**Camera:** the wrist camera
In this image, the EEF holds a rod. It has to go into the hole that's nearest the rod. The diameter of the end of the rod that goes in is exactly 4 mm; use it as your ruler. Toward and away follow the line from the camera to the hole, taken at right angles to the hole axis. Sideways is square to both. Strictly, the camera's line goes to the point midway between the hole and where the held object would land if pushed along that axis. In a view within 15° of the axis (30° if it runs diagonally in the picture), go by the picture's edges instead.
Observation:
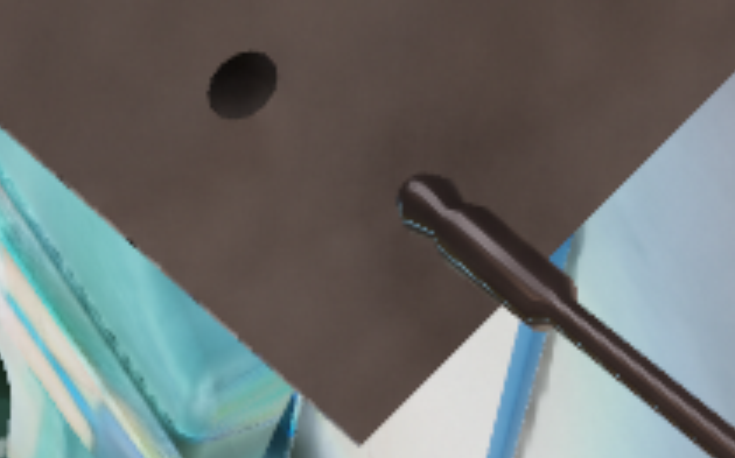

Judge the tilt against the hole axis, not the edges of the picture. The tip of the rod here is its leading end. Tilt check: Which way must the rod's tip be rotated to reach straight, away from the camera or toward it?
The tip must be rotated 2° away from the camera.
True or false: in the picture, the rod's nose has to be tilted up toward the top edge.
True
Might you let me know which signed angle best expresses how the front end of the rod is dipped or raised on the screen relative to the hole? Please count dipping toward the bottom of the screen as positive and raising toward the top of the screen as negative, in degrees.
+2°
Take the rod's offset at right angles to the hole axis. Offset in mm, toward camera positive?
-4.1 mm
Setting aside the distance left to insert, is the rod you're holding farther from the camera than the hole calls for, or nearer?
Farther
